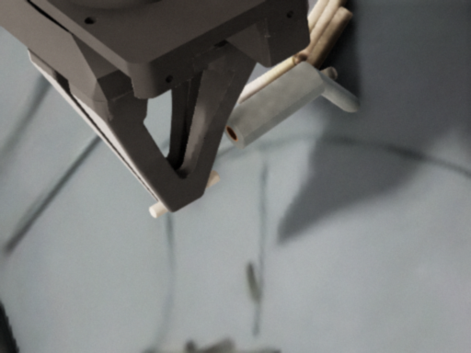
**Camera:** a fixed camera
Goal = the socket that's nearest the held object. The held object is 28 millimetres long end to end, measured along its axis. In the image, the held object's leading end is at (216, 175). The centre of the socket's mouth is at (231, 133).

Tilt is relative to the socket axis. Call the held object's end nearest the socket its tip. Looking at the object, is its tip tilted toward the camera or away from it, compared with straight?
away

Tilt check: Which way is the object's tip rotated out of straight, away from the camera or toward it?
The tip is rotated 4° away from the camera.

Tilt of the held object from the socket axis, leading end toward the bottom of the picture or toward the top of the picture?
Down

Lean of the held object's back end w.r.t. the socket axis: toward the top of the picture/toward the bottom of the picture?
Up
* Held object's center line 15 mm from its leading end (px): (182, 195)
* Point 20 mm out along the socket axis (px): (187, 164)
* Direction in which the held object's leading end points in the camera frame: [0.80, -0.47, 0.37]
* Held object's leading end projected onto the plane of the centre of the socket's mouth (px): (244, 155)
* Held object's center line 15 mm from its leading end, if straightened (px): (183, 198)
